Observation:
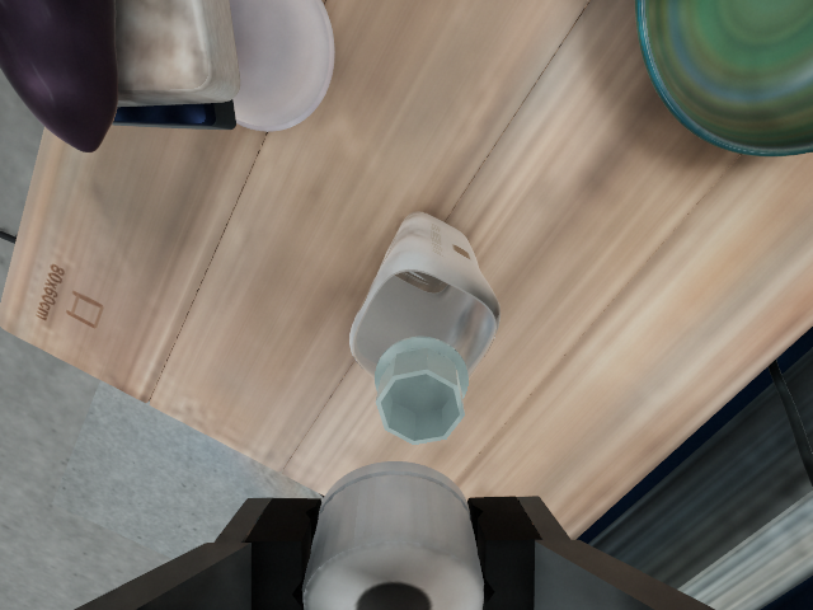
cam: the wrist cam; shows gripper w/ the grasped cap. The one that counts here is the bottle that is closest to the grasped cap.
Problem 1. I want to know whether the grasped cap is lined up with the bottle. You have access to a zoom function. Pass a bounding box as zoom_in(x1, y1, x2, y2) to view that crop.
zoom_in(140, 180, 570, 610)
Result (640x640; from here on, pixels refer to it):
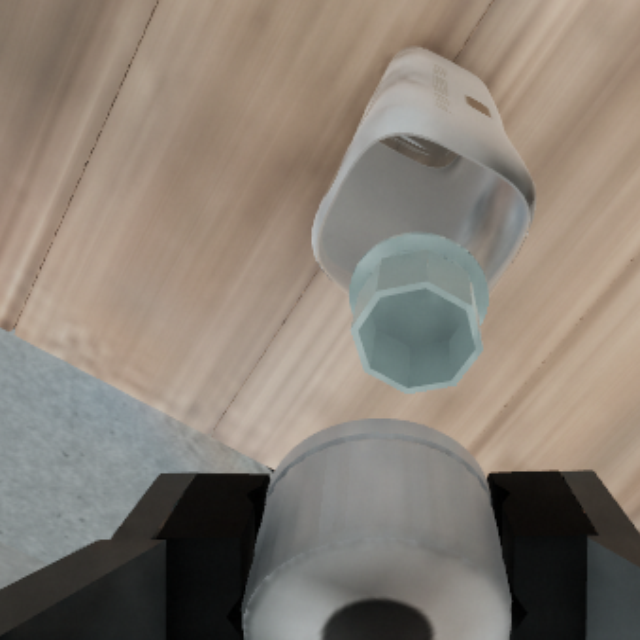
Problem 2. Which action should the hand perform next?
Swing the grasped cap's back end 4° left, pivoting on its leading end. Shift the grasped cap 0.44 cm right and 0.38 cm to the near side. Then push it straight on.
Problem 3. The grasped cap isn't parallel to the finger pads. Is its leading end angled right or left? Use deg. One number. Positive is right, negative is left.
0
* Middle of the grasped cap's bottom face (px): (378, 503)
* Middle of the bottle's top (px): (416, 340)
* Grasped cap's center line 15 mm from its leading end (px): (377, 614)
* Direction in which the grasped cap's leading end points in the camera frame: [-0.02, -0.35, 0.94]
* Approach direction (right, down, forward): [0.06, -0.34, 0.94]
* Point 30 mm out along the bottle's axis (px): (412, 461)
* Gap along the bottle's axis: 3.44 cm
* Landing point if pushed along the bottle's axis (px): (393, 355)
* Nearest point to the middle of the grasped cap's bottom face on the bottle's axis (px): (411, 486)
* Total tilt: 4°
